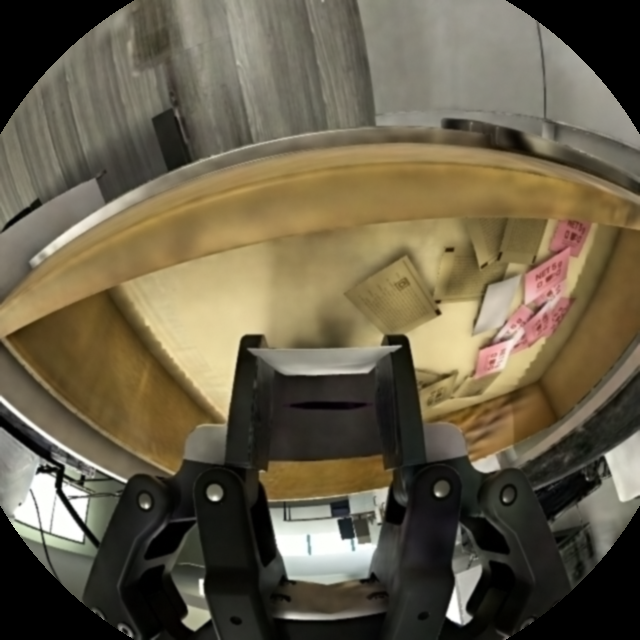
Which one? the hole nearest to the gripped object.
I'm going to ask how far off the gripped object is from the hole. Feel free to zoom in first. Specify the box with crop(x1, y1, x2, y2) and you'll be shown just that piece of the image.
crop(250, 270, 470, 490)
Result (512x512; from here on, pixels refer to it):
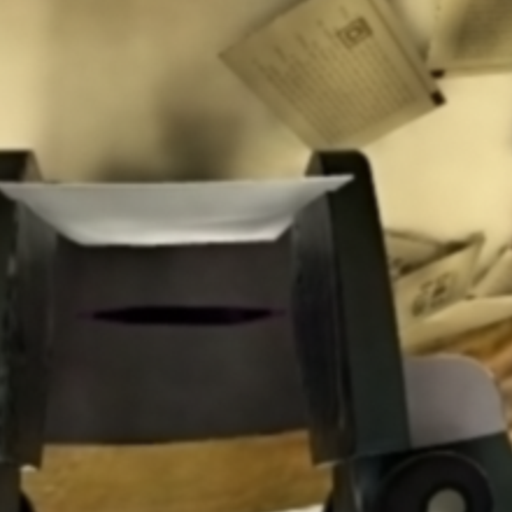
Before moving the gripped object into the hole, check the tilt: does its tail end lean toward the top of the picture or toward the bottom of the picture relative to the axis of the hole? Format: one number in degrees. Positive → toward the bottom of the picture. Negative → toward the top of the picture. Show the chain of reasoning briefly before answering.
Leading end at [180, 242]
50 mm back along its center line: [169, 199]
If it were straight, that would be at [277, 138]
The difference has a component of 61.8 px toward the bottom of the picture
At about 7.77 px/mm, that's 61.8 / 7.77 = 8.0 mm
Its tail end leans asin(8.0 / 50) = 9° that way, so its leading end points toward the top of the picture
=> 9
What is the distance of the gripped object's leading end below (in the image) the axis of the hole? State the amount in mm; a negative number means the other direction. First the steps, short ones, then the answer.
Leading end at [180, 242], hole at [186, 315]
Gap along the axis ≈ 10.0 mm
Pushed straight in, it lands at [168, 254]
Its miss has a component of 60.7 px toward the top of the picture
Scale that way ≈ 4.6 px/mm
Offset = 60.7 / 4.6 = 13.2 mm
=> -13.2
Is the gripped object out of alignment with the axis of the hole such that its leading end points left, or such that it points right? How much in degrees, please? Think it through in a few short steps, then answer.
Leading end at [180, 242]
50 mm back along its center line: [169, 199]
If it were straight, that would be at [277, 138]
The difference has a component of 105.6 px left
At about 7.99 px/mm, that's 105.6 / 7.99 = 13.2 mm
Its tail end leans asin(13.2 / 50) = 15° that way, so its leading end points right
=> right, 15°
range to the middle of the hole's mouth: 12.6 cm
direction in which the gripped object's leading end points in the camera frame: [0.05, 0.31, 0.95]
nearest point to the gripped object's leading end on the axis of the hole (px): [199, 308]
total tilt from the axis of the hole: 18°
